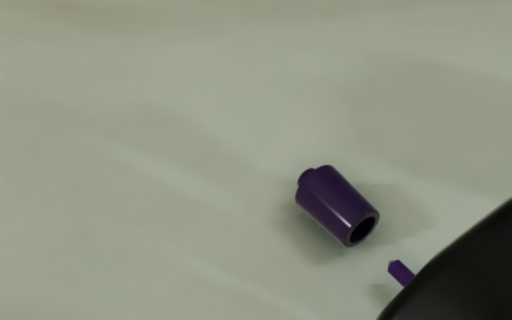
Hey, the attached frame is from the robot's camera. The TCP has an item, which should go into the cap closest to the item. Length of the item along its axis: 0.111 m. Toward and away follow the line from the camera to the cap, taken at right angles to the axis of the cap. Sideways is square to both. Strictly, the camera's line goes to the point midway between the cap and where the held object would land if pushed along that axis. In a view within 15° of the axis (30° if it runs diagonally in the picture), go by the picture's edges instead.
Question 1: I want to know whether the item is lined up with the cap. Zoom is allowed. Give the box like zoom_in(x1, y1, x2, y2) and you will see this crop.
zoom_in(320, 190, 420, 290)
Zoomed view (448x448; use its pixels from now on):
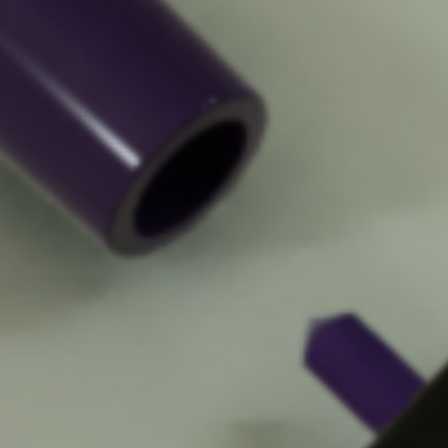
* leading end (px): (308, 319)
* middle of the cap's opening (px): (190, 178)
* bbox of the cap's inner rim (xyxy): [132, 119, 247, 237]
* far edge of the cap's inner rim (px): (211, 198)
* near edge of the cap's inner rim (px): (168, 157)
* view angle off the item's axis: 72°
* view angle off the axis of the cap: 68°
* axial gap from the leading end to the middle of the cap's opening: 12.8 mm
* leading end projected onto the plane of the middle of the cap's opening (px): (177, 196)
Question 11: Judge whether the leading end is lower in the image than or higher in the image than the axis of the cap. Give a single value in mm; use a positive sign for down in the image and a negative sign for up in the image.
1.6
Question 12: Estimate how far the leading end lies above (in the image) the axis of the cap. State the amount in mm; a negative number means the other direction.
-1.6
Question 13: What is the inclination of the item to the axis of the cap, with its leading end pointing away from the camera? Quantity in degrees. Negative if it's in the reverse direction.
1
